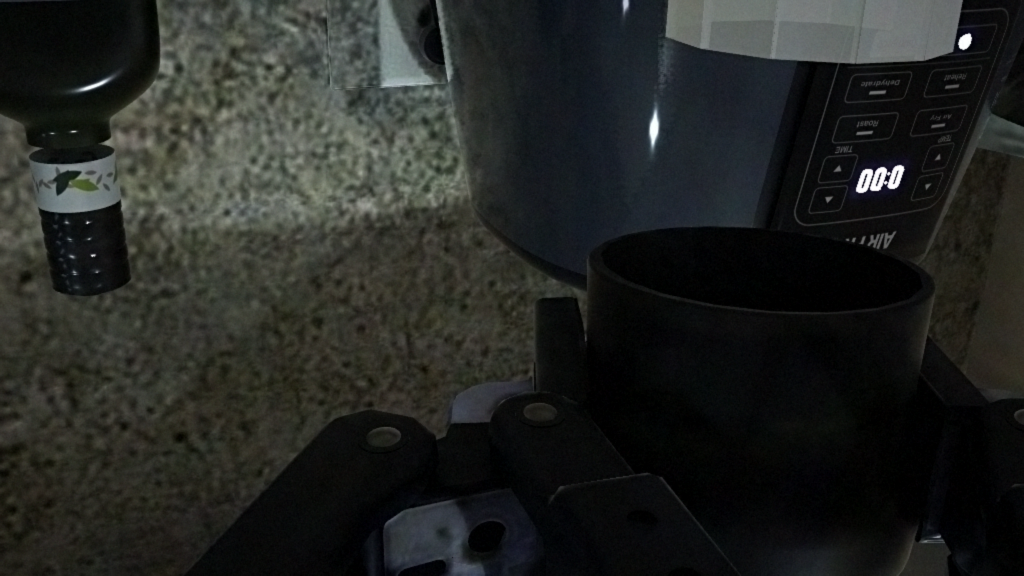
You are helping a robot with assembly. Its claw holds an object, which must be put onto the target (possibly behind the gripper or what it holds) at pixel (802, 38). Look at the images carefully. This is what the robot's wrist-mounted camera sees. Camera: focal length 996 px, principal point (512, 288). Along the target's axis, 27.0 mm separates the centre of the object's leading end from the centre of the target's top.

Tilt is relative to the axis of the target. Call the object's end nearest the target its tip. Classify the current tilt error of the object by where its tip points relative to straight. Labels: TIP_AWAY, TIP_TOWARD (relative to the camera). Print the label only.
TIP_AWAY
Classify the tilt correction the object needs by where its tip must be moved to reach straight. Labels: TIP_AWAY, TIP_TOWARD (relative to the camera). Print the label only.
TIP_TOWARD
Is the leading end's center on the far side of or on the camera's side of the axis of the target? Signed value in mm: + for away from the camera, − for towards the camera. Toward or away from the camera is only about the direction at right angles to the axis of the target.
-25.2
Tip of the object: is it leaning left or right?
Left.
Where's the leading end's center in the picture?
(756, 262)
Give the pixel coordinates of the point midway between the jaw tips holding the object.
(711, 344)
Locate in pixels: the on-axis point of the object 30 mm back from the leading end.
(738, 458)
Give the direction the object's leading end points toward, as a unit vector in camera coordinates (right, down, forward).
[0.02, -0.96, -0.29]
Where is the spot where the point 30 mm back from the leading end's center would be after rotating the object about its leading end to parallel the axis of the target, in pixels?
(733, 448)
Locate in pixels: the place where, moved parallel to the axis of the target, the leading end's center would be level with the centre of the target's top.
(781, 65)
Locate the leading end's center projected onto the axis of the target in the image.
(780, 209)
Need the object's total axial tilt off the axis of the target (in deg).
6°
